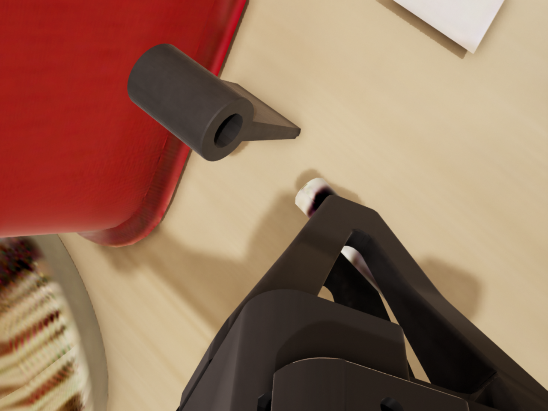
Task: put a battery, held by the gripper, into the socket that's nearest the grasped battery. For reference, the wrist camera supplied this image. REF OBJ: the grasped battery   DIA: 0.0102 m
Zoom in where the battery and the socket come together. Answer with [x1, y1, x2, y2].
[180, 60, 370, 250]
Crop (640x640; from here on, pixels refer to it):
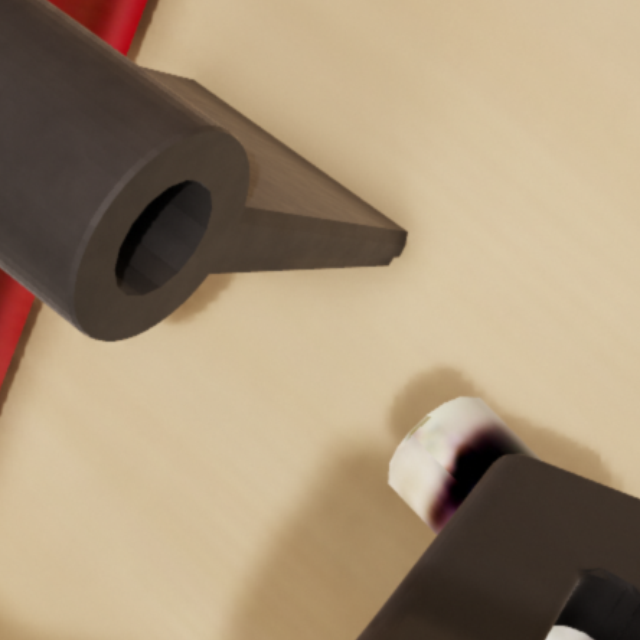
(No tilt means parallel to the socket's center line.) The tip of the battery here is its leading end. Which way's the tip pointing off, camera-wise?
Away from the camera.
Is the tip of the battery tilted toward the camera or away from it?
away
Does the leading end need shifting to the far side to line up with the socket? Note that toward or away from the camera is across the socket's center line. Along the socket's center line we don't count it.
Yes
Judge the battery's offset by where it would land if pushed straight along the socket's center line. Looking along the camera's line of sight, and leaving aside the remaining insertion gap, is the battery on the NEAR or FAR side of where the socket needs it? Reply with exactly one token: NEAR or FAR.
NEAR
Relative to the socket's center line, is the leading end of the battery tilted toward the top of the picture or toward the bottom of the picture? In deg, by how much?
Up, 8.3 deg
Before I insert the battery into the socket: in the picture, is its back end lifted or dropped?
Dropped
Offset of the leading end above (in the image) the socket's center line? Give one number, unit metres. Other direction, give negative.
0.000
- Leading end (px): (425, 431)
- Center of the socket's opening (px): (164, 238)
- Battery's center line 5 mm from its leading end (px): (464, 472)
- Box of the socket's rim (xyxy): [114, 180, 212, 295]
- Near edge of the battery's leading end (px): (405, 416)
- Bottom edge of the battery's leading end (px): (380, 476)
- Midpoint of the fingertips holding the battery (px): (539, 545)
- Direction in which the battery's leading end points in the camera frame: [-0.62, -0.68, 0.39]
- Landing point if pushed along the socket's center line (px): (157, 229)
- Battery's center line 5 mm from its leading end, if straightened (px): (471, 466)
